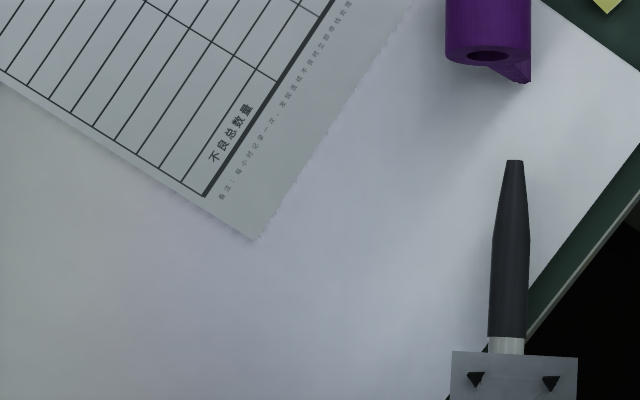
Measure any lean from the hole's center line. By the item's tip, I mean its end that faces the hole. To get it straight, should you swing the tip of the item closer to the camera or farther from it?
farther
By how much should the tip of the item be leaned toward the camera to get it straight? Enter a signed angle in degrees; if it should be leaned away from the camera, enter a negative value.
-3°
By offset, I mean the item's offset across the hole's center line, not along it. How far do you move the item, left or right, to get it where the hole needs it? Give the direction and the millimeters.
8 mm left
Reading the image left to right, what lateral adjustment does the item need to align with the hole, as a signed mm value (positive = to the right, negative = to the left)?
-8 mm
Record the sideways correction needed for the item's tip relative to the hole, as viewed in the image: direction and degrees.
Left, 2°
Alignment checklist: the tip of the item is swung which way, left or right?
right
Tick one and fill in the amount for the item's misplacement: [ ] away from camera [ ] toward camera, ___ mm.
Toward camera, 3 mm
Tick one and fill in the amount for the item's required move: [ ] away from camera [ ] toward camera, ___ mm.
Away from camera, 3 mm
